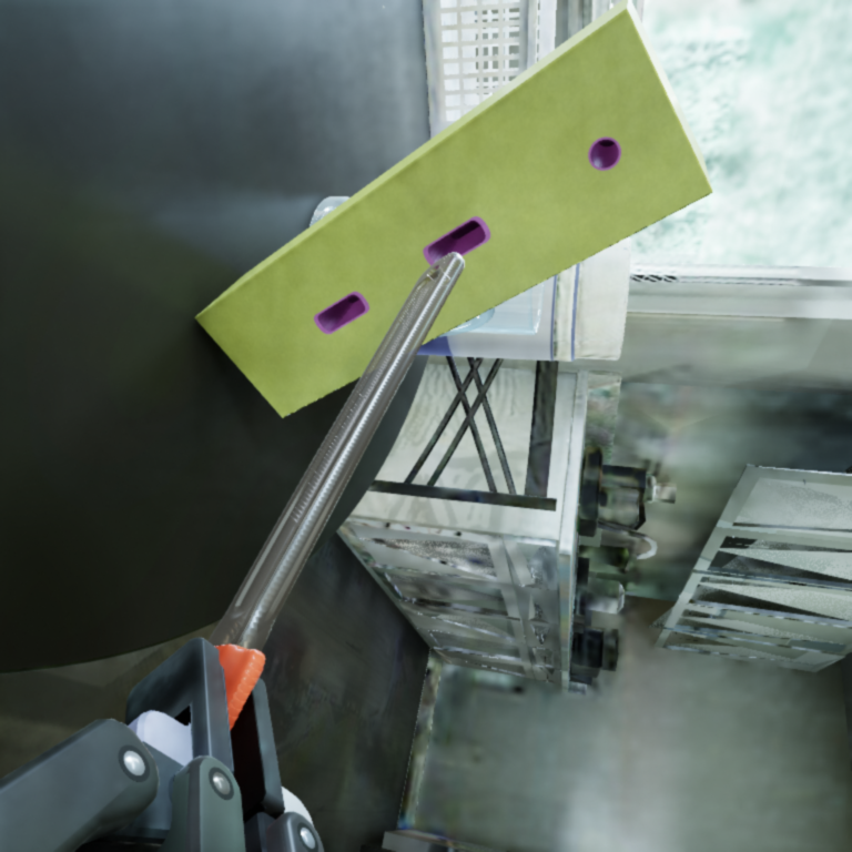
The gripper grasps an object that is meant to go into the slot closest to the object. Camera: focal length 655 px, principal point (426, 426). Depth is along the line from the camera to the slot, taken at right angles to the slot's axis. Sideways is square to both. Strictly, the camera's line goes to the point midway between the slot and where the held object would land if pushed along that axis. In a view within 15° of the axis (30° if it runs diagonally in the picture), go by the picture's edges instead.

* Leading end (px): (447, 262)
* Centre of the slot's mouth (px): (456, 243)
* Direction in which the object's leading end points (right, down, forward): [0.33, -0.69, 0.64]
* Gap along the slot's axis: 9.3 mm
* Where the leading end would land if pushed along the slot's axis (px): (452, 253)

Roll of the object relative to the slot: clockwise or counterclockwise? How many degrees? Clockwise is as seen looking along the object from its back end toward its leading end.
Counterclockwise, 4.5°

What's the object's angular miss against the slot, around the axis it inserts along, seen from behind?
4.5 degrees counterclockwise

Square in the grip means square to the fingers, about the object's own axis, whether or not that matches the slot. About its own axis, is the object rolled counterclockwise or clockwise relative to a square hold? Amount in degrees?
Counterclockwise, 8.2°

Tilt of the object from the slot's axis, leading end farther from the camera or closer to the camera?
Closer

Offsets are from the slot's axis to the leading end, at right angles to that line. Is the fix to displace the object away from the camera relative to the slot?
No

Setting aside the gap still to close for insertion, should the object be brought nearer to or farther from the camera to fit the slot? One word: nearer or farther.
nearer
